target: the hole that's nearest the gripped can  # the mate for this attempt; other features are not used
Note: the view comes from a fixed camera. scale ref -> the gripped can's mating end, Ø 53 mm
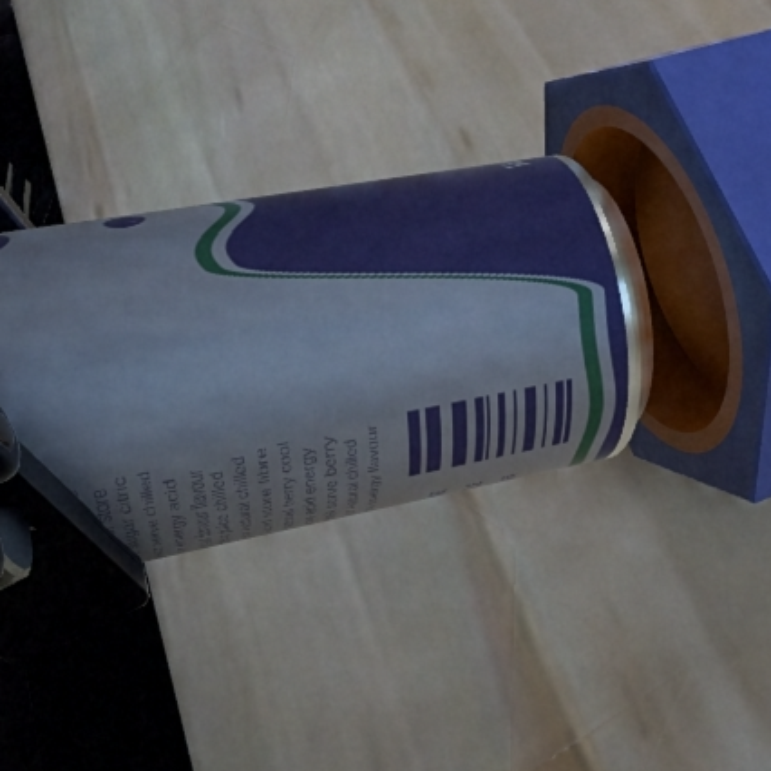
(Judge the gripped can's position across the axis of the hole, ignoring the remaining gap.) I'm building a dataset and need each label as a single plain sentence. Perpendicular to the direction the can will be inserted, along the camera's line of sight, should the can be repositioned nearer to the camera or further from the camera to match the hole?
It should be repositioned nearer to the camera.
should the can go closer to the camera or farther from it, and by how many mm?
closer to the camera, 3.3 mm
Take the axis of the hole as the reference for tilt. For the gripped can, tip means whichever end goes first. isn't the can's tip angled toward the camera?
yes
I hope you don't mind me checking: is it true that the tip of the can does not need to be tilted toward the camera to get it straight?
Yes
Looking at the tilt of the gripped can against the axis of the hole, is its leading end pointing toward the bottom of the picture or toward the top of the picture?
down
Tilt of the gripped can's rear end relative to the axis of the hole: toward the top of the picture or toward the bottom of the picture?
up
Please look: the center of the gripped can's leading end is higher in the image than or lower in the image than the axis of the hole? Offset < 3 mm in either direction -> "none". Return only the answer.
none
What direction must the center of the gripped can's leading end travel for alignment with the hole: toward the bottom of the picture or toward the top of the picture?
up
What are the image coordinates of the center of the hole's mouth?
(640, 281)
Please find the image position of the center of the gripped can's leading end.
(603, 302)
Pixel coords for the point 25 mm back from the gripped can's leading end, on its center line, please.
(465, 326)
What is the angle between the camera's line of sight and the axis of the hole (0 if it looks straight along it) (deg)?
65
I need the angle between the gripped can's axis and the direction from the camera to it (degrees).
70
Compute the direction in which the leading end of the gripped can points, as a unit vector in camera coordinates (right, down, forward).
[0.93, -0.16, 0.33]
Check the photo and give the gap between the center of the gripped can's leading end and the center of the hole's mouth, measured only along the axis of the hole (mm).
6.5
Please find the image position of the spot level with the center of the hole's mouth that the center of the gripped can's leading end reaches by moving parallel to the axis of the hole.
(635, 291)
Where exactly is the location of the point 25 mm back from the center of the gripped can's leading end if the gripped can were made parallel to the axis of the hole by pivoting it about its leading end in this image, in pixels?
(472, 345)
